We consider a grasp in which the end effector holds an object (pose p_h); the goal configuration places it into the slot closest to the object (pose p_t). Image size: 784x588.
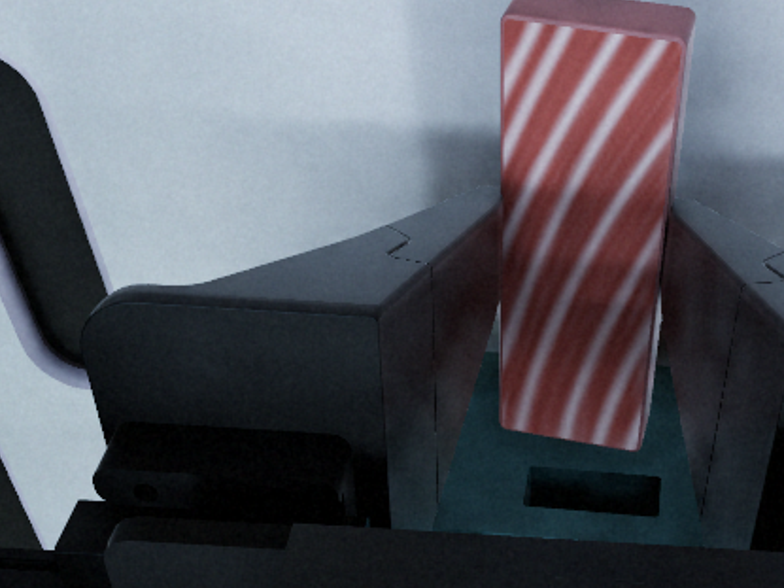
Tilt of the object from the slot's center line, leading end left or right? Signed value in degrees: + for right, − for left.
-1.1
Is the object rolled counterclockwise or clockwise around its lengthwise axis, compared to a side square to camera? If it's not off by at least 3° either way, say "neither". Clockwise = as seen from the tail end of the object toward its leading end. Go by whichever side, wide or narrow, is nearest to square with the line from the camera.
clockwise
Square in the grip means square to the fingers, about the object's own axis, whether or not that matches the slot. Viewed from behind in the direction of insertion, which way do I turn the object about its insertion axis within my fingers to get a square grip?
Anticlockwise
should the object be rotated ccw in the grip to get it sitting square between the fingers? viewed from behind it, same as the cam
yes
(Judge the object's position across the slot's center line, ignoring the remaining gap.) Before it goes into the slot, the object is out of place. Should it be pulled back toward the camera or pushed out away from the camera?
Pushed out
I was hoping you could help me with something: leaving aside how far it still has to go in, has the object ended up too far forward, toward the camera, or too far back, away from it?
forward
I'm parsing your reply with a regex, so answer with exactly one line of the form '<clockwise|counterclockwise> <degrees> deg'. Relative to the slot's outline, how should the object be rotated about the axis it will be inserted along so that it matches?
counterclockwise 6.3 deg
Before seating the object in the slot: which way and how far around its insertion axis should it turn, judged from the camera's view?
counterclockwise 6.3°
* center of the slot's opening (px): (592, 491)
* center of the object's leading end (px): (574, 422)
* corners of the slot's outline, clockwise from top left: (529, 465), (661, 476), (658, 517), (522, 505)
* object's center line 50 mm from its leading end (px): (590, 174)
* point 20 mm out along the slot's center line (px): (596, 413)
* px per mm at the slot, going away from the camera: 3.7
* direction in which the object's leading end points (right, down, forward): [-0.05, 0.74, 0.67]
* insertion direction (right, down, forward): [-0.03, 0.75, 0.66]
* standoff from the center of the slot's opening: 22.5 mm
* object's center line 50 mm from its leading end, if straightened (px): (583, 171)
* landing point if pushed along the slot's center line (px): (571, 511)
